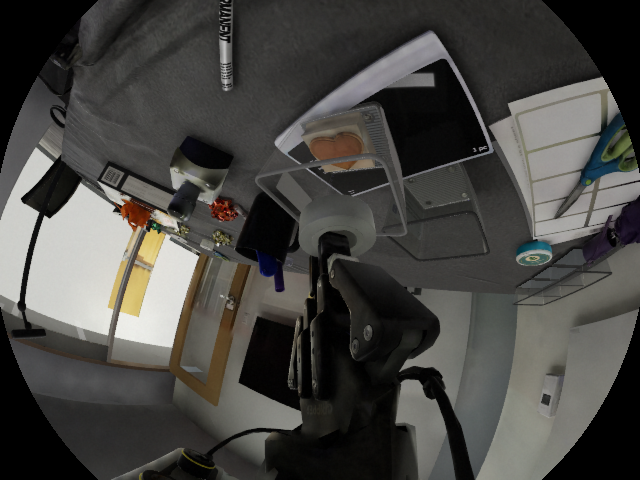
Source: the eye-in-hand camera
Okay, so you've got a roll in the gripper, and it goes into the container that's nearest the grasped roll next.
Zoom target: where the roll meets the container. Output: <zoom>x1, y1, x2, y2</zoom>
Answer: <zoom>190, 50, 460, 320</zoom>
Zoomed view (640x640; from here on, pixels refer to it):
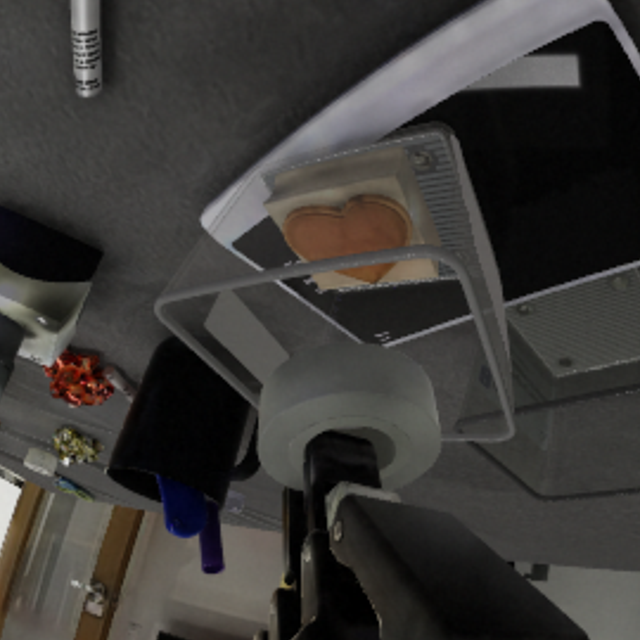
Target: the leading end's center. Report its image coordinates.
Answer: [346, 403]
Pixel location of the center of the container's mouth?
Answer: [346, 375]
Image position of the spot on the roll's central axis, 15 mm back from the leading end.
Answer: [349, 442]
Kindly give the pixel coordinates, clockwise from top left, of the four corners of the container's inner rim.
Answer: [149, 307], [450, 255], [512, 440], [292, 438]
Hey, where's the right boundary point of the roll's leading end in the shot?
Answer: [429, 408]
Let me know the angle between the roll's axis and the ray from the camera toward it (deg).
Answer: 50.8°
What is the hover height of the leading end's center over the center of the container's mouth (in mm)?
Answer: 11.8 mm
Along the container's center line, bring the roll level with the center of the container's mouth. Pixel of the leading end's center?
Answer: [353, 371]
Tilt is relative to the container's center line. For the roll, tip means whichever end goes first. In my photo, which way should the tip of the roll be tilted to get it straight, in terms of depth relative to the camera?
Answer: Toward the camera
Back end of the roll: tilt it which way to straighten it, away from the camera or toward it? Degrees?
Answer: Away from the camera, 13.8°
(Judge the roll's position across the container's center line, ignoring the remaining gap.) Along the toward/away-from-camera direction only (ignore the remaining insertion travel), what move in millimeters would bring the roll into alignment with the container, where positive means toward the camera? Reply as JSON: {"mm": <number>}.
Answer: {"mm": -3.7}
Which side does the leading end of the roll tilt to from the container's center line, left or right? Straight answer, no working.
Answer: left
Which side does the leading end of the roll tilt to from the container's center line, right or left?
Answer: left
